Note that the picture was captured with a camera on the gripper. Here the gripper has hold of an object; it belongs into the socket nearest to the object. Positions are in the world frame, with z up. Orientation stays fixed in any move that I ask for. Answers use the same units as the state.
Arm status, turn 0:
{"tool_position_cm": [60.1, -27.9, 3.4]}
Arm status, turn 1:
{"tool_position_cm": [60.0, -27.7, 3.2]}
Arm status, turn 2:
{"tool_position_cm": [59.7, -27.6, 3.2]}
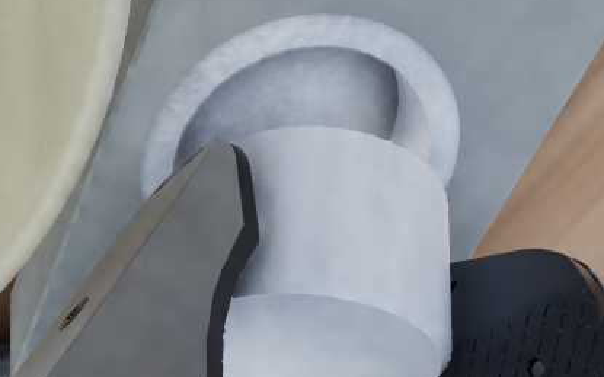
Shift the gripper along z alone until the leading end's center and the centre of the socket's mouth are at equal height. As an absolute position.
[59.7, -27.6, 2.3]

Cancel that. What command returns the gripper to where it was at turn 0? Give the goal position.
[60.1, -27.9, 3.4]
